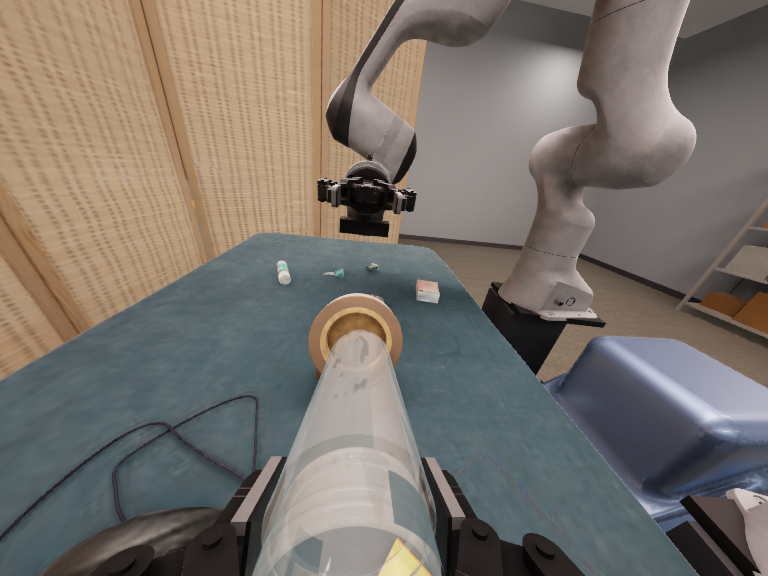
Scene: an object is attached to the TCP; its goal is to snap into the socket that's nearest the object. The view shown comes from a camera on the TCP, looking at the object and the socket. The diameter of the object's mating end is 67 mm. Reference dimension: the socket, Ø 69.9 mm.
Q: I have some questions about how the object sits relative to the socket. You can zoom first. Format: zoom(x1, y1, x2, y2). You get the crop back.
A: zoom(170, 166, 580, 576)
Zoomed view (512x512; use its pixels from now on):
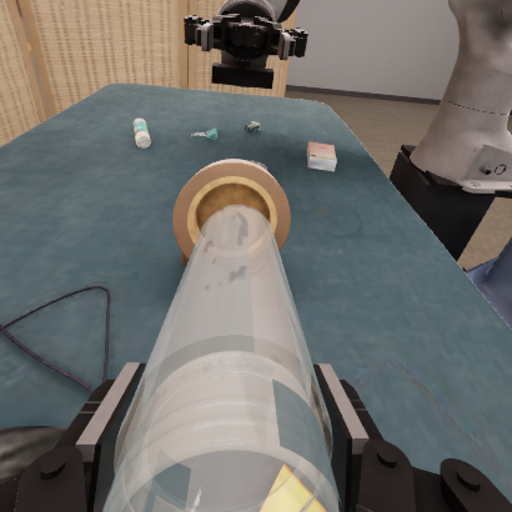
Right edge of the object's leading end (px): [273, 240]

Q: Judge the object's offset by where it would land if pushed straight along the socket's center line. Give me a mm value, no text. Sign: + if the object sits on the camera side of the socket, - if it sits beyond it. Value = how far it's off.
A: -16.6

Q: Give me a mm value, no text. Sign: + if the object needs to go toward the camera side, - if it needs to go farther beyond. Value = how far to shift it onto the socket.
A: 16.6

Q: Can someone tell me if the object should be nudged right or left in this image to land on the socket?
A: It should be nudged left.
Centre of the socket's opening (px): [232, 220]
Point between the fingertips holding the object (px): [229, 388]
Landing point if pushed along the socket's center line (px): [237, 238]
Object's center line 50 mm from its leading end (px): [235, 266]

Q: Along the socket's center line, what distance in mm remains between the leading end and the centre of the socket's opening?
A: Can't tell exactly at this size: roughly 0 to 18 mm. A closer look would settle it.
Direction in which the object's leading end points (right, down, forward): [-0.09, -0.09, 0.99]

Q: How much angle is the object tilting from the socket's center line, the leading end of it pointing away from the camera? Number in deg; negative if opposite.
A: -1

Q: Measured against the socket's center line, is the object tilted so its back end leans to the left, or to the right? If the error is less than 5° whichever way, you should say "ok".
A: ok
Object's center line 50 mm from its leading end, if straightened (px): [236, 265]
